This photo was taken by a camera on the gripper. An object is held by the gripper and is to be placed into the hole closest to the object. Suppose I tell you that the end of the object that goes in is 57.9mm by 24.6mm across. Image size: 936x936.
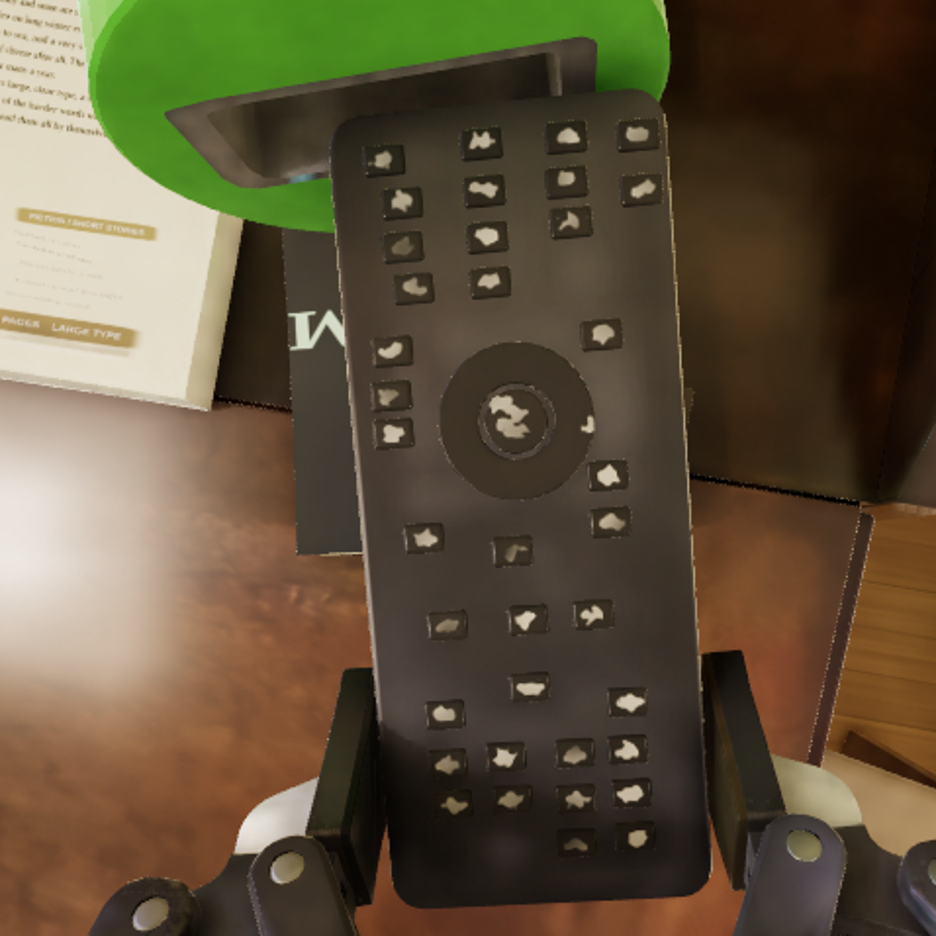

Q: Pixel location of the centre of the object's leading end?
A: (498, 127)
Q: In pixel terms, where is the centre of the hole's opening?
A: (395, 122)
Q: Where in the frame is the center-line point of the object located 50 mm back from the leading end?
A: (518, 405)
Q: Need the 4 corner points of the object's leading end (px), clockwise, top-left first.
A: (335, 115), (651, 82), (642, 138), (367, 165)
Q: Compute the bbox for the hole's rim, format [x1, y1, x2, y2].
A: [200, 50, 562, 181]
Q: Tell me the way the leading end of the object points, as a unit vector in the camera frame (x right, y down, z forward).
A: [-0.07, -1.00, -0.06]
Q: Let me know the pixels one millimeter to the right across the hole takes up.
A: 5.6
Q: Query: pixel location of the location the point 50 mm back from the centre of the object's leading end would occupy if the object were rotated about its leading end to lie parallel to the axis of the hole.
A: (536, 399)
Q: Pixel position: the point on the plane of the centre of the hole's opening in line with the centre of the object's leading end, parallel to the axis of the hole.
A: (496, 114)
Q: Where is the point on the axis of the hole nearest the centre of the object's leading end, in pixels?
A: (397, 135)
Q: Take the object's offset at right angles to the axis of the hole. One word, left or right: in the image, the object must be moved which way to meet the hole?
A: left
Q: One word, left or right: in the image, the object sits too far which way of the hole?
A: right
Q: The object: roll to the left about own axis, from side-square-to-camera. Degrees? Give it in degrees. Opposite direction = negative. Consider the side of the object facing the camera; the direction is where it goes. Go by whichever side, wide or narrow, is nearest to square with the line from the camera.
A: 4
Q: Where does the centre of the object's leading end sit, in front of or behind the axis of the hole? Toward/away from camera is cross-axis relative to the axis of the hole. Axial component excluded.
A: Behind
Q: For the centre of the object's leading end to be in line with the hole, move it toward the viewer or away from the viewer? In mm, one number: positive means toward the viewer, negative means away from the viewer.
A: 1.5
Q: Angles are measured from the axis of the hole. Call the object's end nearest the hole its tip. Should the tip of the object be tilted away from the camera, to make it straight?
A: Yes
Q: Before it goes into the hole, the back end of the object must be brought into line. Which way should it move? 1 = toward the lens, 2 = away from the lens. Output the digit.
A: 1
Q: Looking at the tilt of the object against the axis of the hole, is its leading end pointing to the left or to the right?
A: Right
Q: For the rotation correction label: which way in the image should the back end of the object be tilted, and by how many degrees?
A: Right, 4°
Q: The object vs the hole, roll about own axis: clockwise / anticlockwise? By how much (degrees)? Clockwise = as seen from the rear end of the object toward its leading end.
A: Anticlockwise, 1 degree
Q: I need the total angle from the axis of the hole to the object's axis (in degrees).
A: 6 degrees
